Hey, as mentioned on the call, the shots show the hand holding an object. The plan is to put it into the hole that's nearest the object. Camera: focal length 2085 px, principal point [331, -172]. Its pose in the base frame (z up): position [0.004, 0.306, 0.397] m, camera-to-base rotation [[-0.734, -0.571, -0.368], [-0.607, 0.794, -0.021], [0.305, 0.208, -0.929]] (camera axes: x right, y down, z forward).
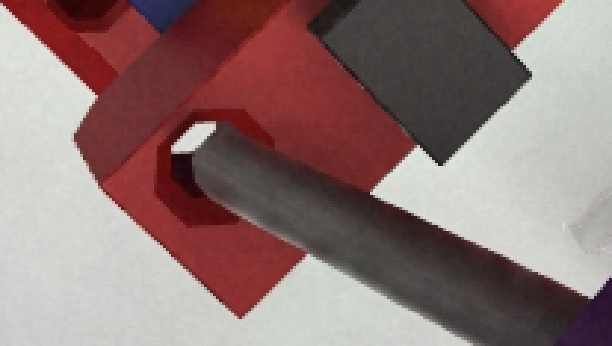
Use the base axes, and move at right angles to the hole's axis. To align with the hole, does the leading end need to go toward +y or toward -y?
+y
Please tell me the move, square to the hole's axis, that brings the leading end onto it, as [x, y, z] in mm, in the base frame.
[-2.6, 0.6, 0.0]
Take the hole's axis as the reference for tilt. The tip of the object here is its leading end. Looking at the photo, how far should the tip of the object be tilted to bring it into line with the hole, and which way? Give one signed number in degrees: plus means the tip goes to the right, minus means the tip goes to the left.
10°
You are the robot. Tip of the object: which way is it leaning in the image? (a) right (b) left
b
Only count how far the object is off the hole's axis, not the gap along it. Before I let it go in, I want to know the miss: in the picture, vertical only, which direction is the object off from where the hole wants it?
Up
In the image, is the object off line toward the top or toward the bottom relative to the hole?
Toward the top
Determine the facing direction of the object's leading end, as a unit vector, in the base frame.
[0.05, 0.21, -0.98]
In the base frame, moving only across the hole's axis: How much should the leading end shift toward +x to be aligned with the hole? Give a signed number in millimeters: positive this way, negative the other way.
-3
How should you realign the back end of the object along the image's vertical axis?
Tilt it down
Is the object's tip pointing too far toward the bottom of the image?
Yes
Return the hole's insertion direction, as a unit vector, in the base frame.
[0.00, 0.00, -1.00]
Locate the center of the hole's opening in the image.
[215, 167]
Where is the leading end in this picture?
[203, 155]
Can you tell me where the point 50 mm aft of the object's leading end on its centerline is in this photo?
[492, 302]
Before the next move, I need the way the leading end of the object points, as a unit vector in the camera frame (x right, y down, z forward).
[-0.46, -0.07, 0.88]
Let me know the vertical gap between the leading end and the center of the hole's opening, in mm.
2 mm
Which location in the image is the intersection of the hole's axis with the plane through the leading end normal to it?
[220, 174]
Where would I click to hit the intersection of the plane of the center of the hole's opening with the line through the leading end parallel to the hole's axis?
[198, 148]
